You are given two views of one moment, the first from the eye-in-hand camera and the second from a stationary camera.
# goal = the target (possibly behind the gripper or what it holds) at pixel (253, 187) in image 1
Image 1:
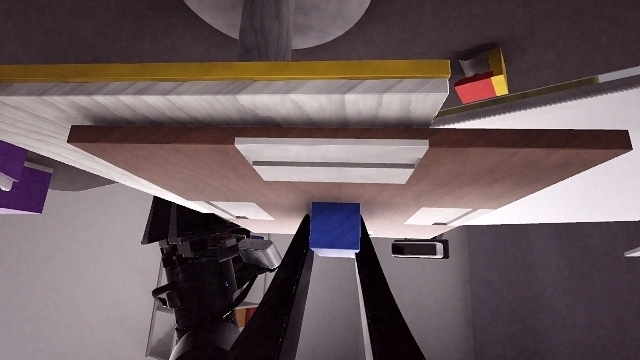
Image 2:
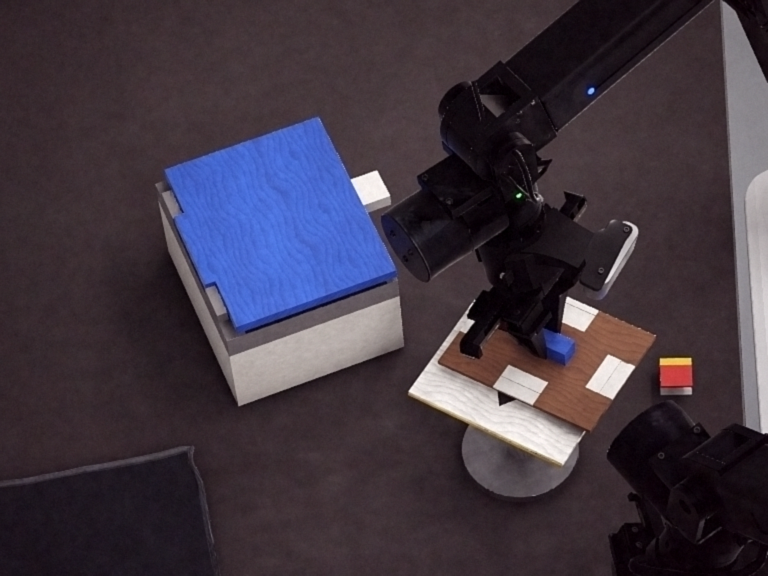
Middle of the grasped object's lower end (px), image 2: (546, 351)
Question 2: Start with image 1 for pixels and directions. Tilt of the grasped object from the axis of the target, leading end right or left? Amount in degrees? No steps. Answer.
0 deg
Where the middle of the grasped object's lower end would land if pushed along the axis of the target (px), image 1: (337, 194)
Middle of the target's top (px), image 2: (518, 379)
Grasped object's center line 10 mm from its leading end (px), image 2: (546, 343)
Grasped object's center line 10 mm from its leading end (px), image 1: (336, 229)
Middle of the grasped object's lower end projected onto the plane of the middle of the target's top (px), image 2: (546, 354)
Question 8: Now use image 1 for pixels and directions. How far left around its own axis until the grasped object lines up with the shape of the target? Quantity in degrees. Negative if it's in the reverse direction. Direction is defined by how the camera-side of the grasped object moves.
1
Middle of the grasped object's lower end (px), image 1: (337, 204)
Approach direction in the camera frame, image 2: [0.06, 0.60, 0.80]
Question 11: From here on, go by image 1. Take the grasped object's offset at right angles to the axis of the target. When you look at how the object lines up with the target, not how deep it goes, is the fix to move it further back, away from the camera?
No
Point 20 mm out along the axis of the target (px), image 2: (517, 364)
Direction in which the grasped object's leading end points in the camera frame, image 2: [0.09, 0.61, 0.79]
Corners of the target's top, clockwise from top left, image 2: (475, 297), (628, 366), (562, 464), (407, 391)
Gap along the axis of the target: 4 mm
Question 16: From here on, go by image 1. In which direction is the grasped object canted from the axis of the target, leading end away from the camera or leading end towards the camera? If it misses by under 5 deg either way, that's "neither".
neither
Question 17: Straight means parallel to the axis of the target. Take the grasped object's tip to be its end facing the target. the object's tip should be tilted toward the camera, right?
yes
